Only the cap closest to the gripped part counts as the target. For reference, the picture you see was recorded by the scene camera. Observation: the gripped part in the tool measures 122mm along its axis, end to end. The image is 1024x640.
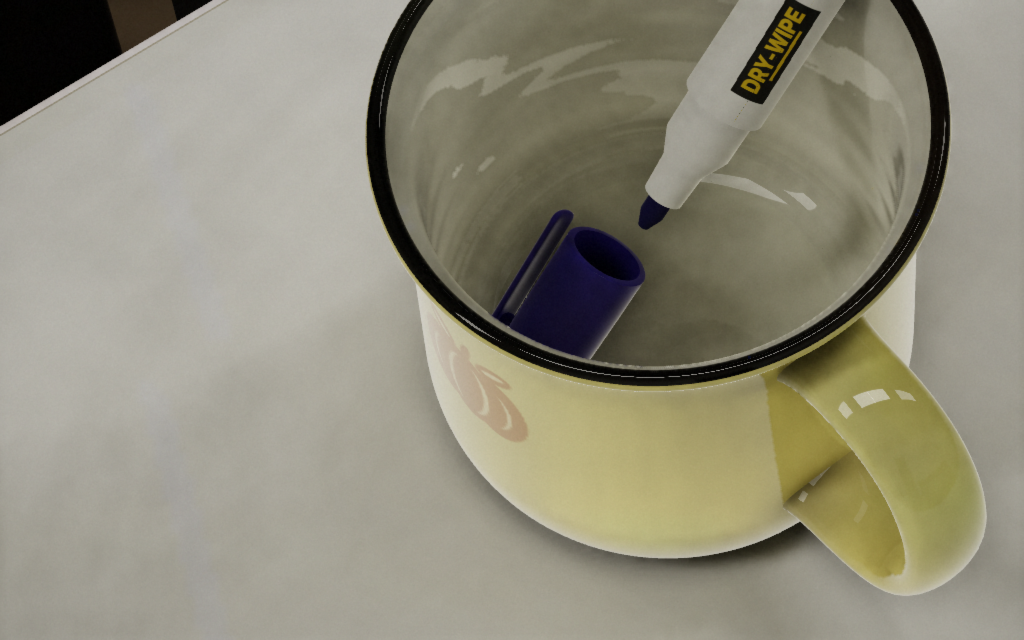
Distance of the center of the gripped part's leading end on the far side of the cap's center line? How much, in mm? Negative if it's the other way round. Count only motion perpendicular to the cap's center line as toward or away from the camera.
+1
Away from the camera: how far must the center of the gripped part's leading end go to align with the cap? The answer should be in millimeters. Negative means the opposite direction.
-1
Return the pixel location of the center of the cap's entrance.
[607, 255]
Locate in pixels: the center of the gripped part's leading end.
[641, 228]
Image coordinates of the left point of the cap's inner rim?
[575, 234]
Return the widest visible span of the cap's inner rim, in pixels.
75 px
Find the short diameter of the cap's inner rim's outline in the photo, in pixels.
34 px
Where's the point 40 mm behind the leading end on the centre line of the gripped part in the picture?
[759, 50]
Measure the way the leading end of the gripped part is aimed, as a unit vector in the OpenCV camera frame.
[-0.48, 0.74, 0.47]
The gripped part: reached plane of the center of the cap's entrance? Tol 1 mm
No
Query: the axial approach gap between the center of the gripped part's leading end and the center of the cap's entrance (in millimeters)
8 mm
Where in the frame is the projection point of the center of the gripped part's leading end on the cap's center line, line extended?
[628, 222]
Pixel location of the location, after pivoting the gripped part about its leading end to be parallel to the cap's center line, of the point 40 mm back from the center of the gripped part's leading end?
[759, 51]
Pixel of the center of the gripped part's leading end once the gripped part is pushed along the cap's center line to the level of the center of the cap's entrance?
[620, 260]
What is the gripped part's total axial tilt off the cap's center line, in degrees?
0°
